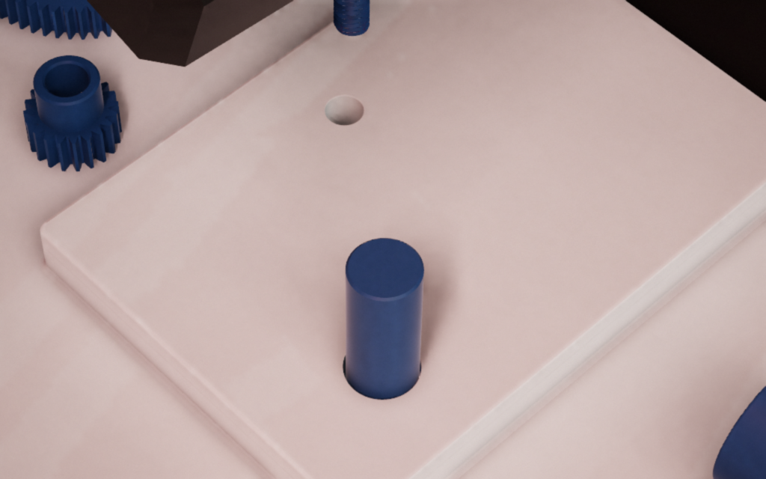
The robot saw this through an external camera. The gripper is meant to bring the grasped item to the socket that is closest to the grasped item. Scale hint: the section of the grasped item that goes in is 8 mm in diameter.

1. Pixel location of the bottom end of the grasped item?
(351, 24)
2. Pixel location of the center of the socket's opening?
(344, 109)
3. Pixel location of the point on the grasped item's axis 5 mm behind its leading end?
(351, 7)
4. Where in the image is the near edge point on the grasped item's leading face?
(351, 36)
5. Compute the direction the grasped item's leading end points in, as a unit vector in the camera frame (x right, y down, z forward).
[-0.02, 0.68, 0.73]
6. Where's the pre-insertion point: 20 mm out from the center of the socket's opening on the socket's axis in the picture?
(344, 53)
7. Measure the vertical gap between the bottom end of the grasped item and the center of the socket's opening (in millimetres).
31.0 mm
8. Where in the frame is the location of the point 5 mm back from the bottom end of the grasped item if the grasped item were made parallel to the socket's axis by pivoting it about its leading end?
(351, 9)
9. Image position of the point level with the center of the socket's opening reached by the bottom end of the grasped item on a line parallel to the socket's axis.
(351, 113)
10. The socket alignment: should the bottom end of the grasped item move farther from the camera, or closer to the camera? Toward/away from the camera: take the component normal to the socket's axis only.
farther
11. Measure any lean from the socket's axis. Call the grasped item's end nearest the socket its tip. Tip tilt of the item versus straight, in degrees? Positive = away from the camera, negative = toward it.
-6°
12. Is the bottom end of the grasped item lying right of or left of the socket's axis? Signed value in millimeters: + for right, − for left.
1.7
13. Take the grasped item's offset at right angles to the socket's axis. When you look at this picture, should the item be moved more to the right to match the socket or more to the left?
left
